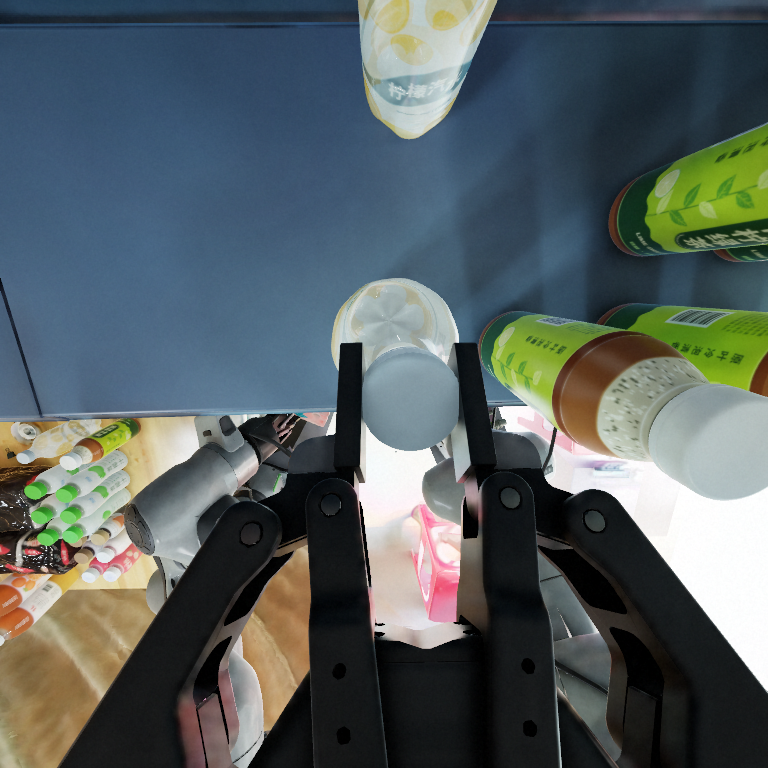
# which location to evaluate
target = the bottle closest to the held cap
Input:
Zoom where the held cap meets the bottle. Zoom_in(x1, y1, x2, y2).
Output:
zoom_in(290, 320, 460, 490)
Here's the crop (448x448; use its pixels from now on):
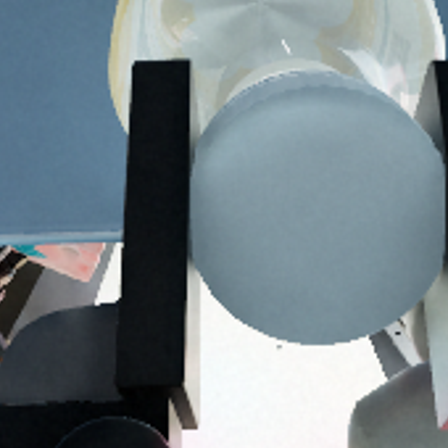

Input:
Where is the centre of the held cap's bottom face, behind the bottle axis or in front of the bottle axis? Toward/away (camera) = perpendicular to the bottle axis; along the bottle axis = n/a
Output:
behind

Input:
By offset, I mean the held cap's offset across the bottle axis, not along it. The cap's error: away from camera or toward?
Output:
Away from the camera.
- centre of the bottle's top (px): (300, 158)
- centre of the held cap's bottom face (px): (309, 190)
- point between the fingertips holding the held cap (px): (308, 104)
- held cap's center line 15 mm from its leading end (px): (321, 223)
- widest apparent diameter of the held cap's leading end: 244 px
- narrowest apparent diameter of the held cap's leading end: 235 px
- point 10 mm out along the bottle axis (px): (305, 182)
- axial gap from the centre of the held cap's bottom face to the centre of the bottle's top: 0.0046 m
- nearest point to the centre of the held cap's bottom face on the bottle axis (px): (302, 168)
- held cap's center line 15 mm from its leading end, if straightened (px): (319, 234)
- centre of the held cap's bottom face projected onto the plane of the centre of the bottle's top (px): (306, 179)
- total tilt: 5°
